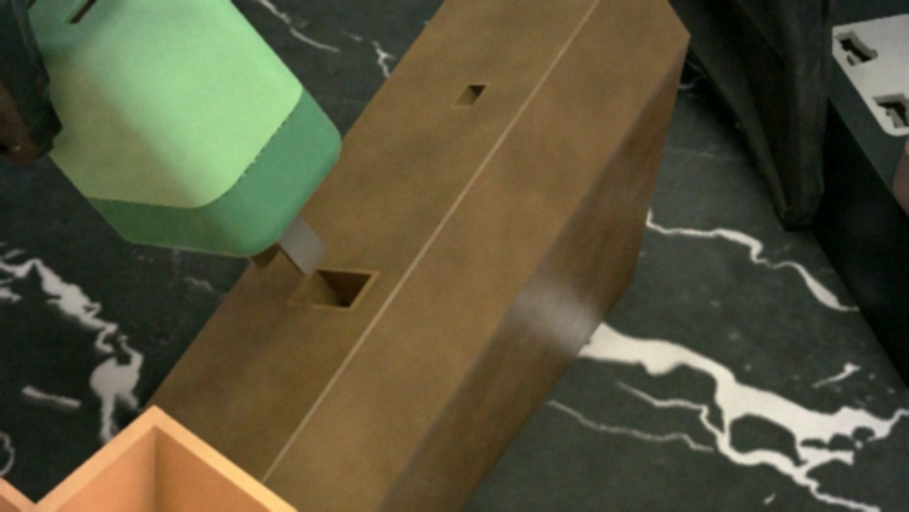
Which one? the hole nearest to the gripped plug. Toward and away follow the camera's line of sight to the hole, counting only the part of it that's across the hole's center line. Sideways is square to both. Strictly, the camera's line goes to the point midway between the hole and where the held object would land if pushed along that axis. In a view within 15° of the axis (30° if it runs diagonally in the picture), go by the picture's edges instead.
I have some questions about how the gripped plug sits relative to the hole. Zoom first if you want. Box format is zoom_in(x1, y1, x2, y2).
zoom_in(70, 60, 460, 450)
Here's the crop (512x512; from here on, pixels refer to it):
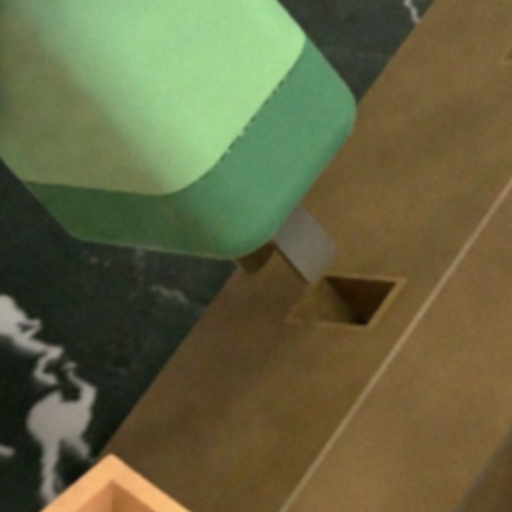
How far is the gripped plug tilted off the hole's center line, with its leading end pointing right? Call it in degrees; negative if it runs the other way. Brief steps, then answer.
Leading end at (294, 265)
30 mm back along its center line: (152, 101)
If it were straight, that would be at (149, 102)
The difference has a component of 3.0 px right
At about 8.31 px/mm, that's 3.0 / 8.31 = 0.4 mm
Its back end leans asin(0.4 / 30) = 1° that way, so its leading end points left
Answer: -1
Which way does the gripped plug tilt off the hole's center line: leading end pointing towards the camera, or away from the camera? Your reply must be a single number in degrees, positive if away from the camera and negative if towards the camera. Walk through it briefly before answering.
Leading end at (294, 265)
30 mm back along its center line: (152, 101)
If it were straight, that would be at (149, 102)
The difference has a component of 1.6 px towards the camera
At about 3.42 px/mm, that's 1.6 / 3.42 = 0.5 mm
Its back end leans asin(0.5 / 30) = 1° that way, so its leading end points away from the camera
Answer: 1
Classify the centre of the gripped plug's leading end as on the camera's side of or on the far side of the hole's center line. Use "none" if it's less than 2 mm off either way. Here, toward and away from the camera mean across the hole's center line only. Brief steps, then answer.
Leading end at (294, 265), hole at (344, 300)
Gap along the axis ≈ 6.3 mm
Pushed straight in, it lands at (323, 298)
Its miss has a component of 15.6 px away from the camera
Scale that way ≈ 3.91 px/mm
Offset = 15.6 / 3.91 = 4.0 mm
Answer: far side
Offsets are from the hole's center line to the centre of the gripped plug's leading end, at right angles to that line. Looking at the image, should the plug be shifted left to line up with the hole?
No
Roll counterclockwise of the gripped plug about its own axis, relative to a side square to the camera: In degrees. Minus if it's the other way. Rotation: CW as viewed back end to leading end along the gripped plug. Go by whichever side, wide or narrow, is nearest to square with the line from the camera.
24
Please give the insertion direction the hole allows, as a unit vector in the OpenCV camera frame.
[0.54, 0.66, 0.52]
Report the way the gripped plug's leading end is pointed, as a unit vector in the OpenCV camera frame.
[0.53, 0.66, 0.53]
